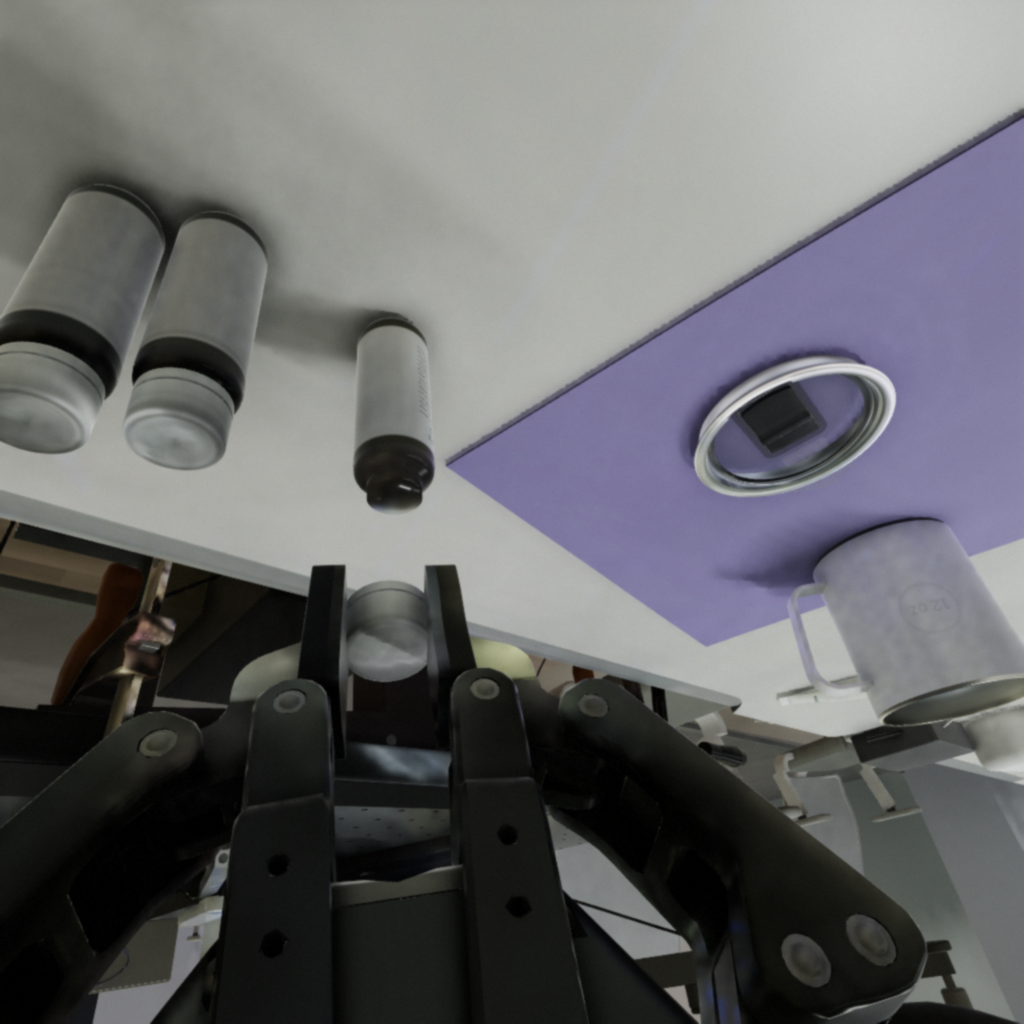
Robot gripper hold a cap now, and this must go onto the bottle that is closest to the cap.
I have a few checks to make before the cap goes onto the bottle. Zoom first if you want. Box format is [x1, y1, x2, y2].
[220, 390, 500, 670]
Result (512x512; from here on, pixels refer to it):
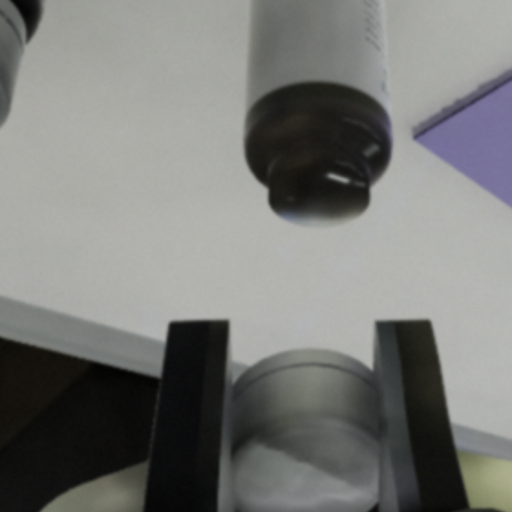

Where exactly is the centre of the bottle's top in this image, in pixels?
x=319, y=198

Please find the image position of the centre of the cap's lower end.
x=306, y=406

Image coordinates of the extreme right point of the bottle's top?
x=370, y=198

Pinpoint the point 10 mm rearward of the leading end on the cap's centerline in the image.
x=308, y=459

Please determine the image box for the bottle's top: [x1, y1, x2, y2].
[267, 167, 370, 228]

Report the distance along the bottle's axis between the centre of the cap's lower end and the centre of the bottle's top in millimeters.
38.1 mm

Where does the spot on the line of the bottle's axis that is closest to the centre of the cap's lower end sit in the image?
x=322, y=418

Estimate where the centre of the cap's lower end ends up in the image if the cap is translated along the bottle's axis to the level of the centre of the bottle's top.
x=305, y=184

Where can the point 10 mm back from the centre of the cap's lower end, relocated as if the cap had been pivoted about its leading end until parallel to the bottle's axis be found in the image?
x=307, y=475

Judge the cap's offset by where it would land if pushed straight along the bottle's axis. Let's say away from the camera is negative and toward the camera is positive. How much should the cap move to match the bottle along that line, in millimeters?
-3.8 mm

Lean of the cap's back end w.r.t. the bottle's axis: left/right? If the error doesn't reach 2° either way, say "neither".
neither

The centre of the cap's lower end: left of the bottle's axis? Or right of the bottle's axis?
Left

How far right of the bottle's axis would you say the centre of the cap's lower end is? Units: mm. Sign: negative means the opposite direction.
-2.1

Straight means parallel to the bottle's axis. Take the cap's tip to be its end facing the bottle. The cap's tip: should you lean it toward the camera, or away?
toward
